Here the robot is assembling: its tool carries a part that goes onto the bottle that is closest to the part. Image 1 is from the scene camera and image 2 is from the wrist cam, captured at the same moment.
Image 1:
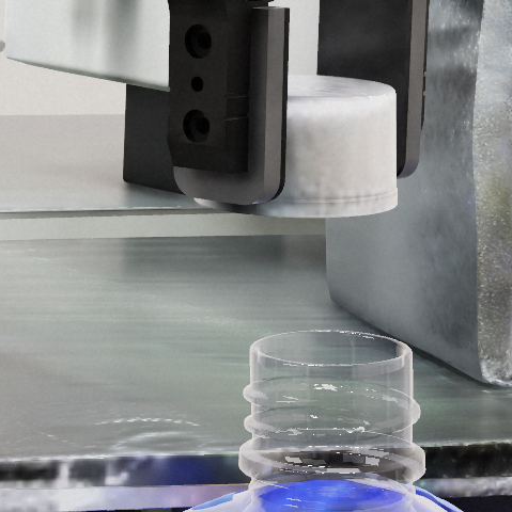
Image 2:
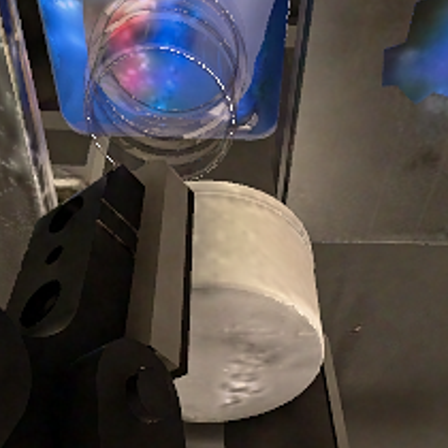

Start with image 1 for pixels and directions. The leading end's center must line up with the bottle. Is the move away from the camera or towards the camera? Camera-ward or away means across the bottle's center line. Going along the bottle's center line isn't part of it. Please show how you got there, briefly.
Image 1: leading end at (295, 201), bottle at (331, 346)
Image 2: leading end at (206, 265), bottle at (161, 122)
Let g be the gap along the axis, d the offset away from image 1's camera, and s the offset to the right in image 1
s ≈ -8.4 mm
In image 1 it looks 28.7 mm out along the axis: 0.98 g + 0.21 d = 28.7
In image 2 it looks 11.0 mm across the axis (right is positive): -0.98 d + 0.17 s = 11.0
Solving: g = 32.0 mm, d = -12.7 mm
=> Away

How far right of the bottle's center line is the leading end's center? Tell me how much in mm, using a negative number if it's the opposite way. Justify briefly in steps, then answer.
Leading end at (295, 201), bottle at (331, 346)
Gap along the axis ≈ 32.2 mm
Pushed straight on, it lands at (290, 358)
Its miss has a component of 41.3 px left
Scale that way ≈ 4.9 px/mm
Offset = 41.3 / 4.9 = 8.4 mm
=> -8.4

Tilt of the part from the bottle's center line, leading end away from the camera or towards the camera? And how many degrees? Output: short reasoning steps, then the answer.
If it were straight, the part would be seen about 81° from end-on
It's seen about 81° from end-on
Its rear end leans 81 - 81 = 0°
=> 0 degrees

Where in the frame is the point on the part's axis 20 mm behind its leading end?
(298, 102)

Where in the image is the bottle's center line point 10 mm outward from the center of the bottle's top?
(333, 299)

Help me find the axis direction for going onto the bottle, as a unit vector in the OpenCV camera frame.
[-0.04, 0.98, 0.18]

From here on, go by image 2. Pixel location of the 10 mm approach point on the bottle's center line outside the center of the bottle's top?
(159, 148)

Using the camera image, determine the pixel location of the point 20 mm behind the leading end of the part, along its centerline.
(207, 349)

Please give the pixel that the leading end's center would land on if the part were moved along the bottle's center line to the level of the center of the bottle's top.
(205, 168)
